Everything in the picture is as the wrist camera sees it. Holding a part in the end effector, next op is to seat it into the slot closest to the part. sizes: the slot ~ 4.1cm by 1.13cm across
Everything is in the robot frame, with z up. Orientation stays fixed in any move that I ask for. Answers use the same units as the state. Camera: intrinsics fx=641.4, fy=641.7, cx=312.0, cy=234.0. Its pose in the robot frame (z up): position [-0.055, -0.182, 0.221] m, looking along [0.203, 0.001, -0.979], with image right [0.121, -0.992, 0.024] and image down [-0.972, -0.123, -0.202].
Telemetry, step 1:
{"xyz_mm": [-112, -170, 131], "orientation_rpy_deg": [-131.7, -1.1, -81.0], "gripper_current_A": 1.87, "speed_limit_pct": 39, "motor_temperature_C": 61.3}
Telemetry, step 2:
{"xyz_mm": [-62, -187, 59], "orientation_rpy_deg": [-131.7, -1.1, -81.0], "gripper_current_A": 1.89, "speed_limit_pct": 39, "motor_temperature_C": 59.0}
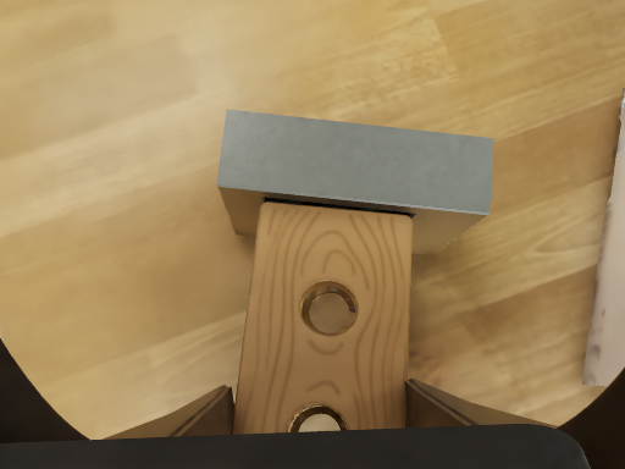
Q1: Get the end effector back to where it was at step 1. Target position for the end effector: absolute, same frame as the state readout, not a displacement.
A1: [-112, -170, 131]
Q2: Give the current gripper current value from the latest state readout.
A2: 1.89 A
